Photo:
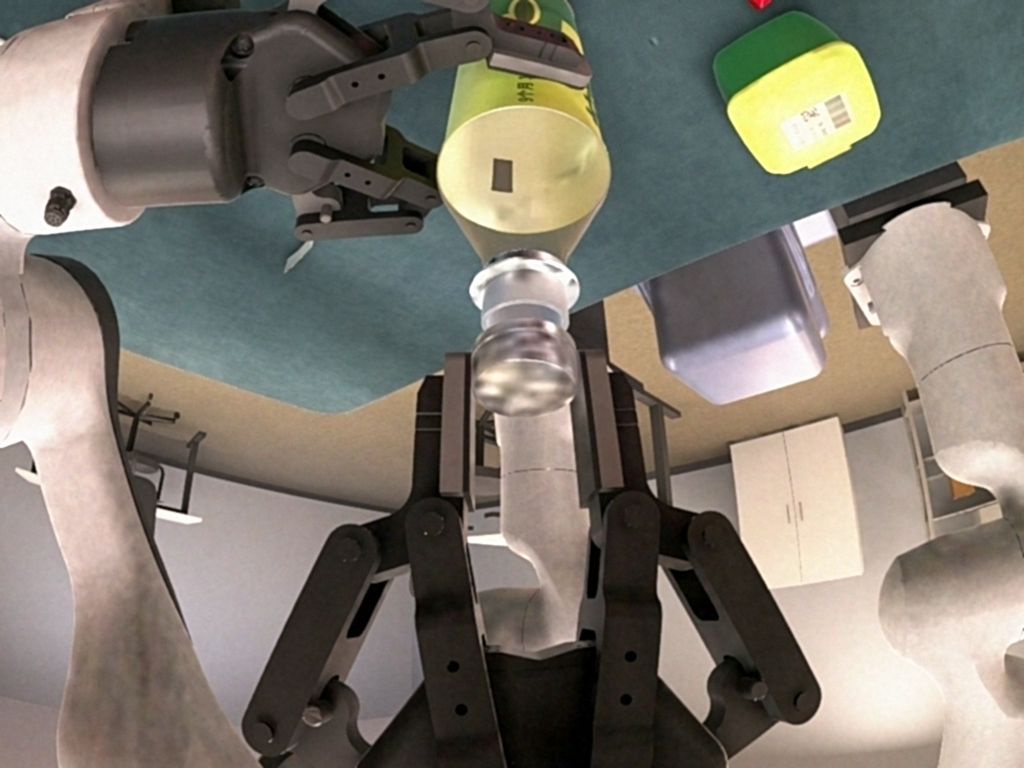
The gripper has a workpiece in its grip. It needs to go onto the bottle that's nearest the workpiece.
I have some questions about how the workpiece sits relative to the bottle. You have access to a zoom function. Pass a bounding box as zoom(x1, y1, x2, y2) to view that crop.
zoom(420, 200, 600, 380)
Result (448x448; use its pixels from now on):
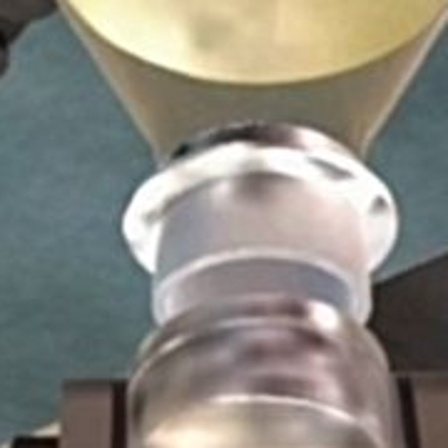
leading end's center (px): (257, 382)
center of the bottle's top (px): (261, 312)
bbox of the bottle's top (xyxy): [152, 251, 370, 363]
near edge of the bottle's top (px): (260, 251)
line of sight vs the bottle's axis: 59 degrees
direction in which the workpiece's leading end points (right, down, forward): [-0.03, -0.81, 0.59]
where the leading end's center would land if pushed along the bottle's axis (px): (256, 300)
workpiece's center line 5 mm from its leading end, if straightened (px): (258, 424)
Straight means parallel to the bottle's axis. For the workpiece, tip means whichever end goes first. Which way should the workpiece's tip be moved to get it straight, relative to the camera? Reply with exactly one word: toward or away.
toward
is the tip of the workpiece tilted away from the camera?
yes
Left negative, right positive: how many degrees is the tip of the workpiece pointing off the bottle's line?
-2°
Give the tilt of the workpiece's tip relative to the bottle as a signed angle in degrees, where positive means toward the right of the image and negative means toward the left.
-2°
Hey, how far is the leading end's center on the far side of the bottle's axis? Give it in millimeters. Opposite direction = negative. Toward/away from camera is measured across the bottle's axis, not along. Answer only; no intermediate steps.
-3
